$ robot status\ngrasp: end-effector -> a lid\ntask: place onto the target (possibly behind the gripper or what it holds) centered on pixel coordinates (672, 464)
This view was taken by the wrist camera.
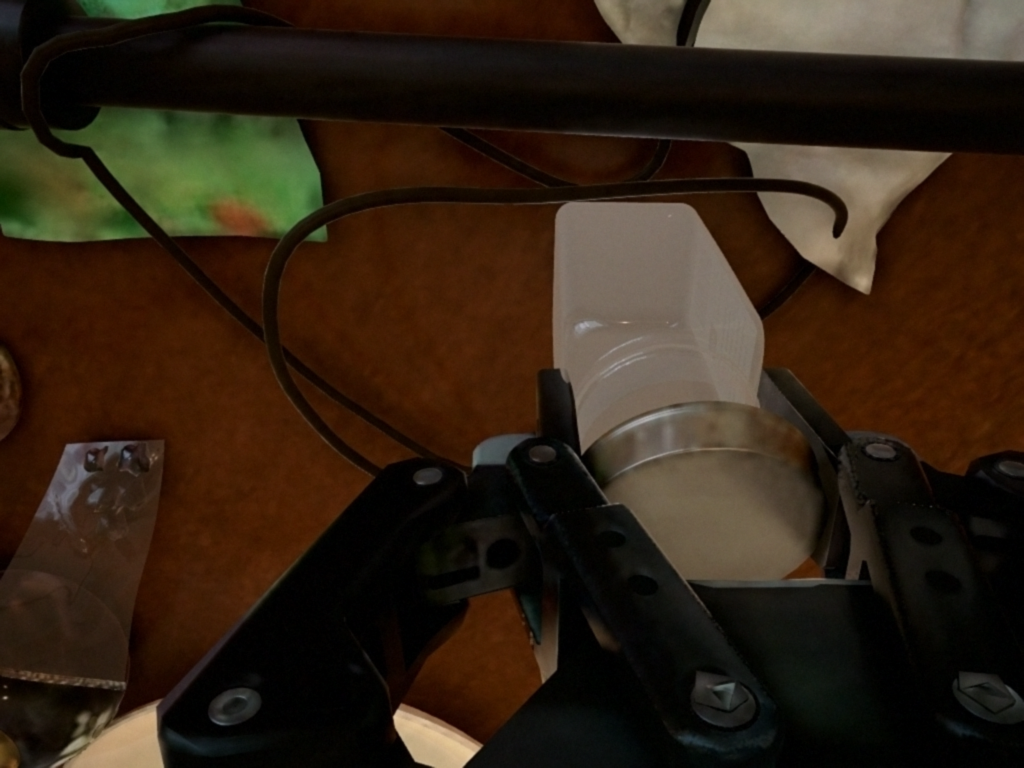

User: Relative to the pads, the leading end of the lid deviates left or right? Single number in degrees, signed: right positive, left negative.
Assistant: 1
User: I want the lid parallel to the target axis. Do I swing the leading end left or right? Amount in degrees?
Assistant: 4 degrees left
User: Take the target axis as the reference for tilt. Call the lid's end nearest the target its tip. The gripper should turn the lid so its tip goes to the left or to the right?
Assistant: So the tip goes to the left.
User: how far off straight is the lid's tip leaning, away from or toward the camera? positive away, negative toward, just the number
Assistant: -11°
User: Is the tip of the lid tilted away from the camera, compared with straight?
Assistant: No
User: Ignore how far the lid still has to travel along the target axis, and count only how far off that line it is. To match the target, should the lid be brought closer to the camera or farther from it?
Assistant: Closer
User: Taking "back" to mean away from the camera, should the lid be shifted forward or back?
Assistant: forward
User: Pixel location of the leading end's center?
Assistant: (689, 488)
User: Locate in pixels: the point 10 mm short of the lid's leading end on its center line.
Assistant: (698, 532)
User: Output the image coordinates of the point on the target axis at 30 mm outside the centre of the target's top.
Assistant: (705, 576)
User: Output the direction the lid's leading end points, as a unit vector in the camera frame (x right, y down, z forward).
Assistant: [0.01, -0.66, 0.75]
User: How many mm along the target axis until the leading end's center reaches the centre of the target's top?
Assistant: 6.2 mm
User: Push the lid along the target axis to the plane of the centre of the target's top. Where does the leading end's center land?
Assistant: (683, 469)
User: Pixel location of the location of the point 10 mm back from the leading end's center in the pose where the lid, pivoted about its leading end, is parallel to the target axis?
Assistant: (700, 524)
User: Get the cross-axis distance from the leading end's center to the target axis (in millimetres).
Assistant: 2.4
